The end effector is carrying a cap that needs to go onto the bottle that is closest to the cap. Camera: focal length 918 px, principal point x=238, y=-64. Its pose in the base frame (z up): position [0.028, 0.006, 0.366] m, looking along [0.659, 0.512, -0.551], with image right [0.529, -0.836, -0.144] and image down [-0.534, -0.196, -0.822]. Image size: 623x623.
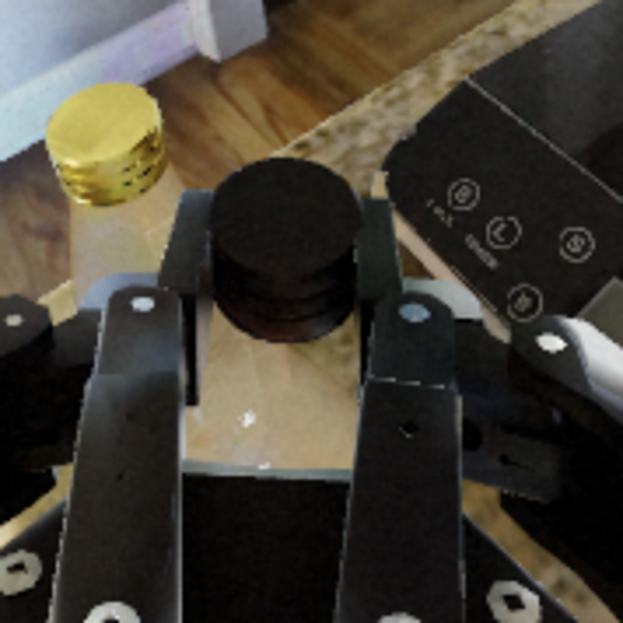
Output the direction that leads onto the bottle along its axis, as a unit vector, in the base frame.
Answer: [0.00, 0.00, -1.00]
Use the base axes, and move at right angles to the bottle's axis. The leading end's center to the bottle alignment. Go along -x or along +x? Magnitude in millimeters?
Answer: -x, 6.6 mm
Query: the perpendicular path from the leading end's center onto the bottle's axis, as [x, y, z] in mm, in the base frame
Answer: [-6.6, 14.2, 0.0]
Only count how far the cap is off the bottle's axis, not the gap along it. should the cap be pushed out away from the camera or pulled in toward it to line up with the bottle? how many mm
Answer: pushed out away from the camera, 4.8 mm
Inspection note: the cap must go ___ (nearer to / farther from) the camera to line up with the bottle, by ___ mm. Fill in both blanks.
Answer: Farther from, 4.8 mm
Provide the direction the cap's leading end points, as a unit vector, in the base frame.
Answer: [-0.08, 0.07, -0.99]
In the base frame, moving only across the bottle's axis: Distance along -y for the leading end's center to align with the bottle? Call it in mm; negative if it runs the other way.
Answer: -14.2
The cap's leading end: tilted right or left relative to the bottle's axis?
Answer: left
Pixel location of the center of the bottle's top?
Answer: x=226, y=345
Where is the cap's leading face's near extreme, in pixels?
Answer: x=304, y=343
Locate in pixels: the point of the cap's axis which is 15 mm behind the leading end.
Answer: x=284, y=223
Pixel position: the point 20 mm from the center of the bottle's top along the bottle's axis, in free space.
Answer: x=211, y=288
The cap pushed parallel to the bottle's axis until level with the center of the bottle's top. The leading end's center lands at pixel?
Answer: x=299, y=348
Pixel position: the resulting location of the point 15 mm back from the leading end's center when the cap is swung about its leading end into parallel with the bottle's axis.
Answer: x=276, y=226
